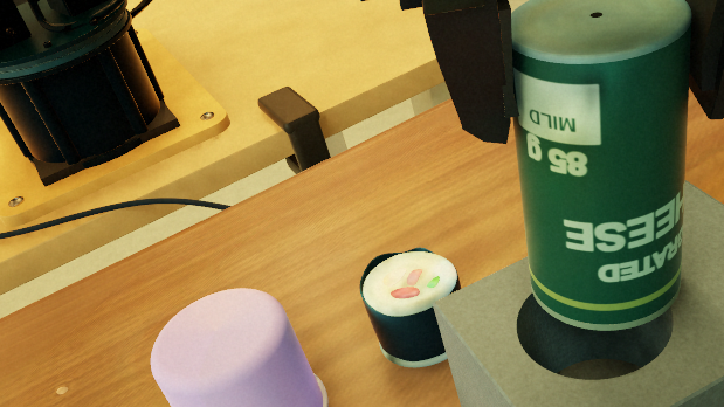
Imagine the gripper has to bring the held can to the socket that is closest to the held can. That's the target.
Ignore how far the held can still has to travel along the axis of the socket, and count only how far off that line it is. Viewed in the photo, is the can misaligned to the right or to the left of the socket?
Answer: Right
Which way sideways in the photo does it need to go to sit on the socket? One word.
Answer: left
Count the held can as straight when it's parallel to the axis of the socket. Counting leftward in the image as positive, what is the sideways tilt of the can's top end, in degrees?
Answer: -2.7°
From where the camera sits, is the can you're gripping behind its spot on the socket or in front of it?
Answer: Behind
